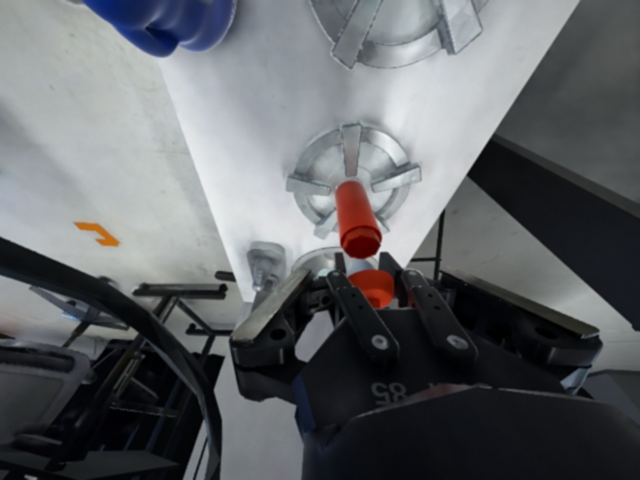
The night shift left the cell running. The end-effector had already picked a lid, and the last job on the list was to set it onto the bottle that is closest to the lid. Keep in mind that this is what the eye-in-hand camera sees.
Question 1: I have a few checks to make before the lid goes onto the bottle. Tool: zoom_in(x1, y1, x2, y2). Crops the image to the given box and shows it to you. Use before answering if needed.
zoom_in(310, 210, 420, 320)
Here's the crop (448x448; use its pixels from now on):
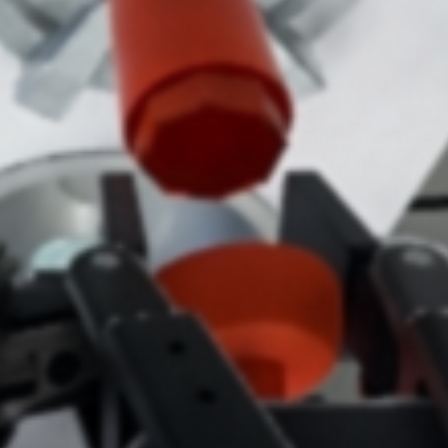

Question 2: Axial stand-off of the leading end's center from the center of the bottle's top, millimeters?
30.5 mm

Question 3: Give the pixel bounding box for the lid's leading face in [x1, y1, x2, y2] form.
[132, 240, 339, 354]

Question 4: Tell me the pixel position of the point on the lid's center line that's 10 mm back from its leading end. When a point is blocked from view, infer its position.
(243, 354)

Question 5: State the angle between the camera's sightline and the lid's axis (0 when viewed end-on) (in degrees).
58 degrees

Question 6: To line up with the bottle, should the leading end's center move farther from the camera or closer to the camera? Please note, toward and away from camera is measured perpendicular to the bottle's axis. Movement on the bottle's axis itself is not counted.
closer

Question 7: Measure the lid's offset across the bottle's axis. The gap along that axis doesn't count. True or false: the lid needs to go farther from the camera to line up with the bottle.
False

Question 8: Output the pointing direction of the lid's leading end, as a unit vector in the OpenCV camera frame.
[0.02, -0.70, 0.72]

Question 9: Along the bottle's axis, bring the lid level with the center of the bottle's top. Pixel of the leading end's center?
(214, 172)

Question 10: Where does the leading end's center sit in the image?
(234, 302)

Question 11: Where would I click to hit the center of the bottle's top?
(212, 154)

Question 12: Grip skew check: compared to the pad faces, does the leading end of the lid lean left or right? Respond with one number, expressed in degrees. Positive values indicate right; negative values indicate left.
+1
